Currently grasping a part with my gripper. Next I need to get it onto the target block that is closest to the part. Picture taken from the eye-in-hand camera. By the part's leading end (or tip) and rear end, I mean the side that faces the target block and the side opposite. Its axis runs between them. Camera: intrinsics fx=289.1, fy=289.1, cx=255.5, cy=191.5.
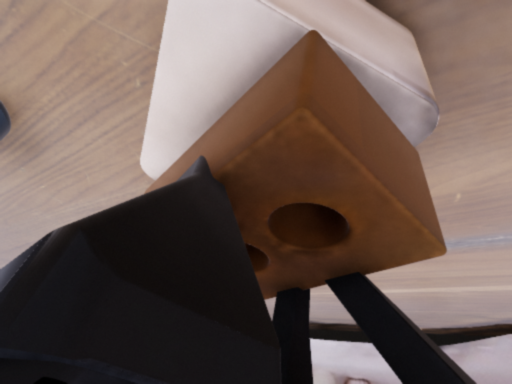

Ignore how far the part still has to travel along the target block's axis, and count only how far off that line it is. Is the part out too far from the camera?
Yes
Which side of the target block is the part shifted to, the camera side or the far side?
The far side, 4.6 mm.
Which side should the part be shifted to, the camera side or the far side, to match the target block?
The camera side, 4.6 mm.
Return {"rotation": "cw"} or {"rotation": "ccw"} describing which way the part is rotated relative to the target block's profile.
{"rotation": "cw"}
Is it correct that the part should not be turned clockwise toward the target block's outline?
Yes
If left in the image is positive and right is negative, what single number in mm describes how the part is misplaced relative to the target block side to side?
-0.9 mm
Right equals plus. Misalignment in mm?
0.9 mm
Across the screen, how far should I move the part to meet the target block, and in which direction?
0.9 mm to the left
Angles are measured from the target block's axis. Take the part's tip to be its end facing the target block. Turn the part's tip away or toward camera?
toward
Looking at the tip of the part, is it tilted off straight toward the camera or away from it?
Away
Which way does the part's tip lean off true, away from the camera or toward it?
Away
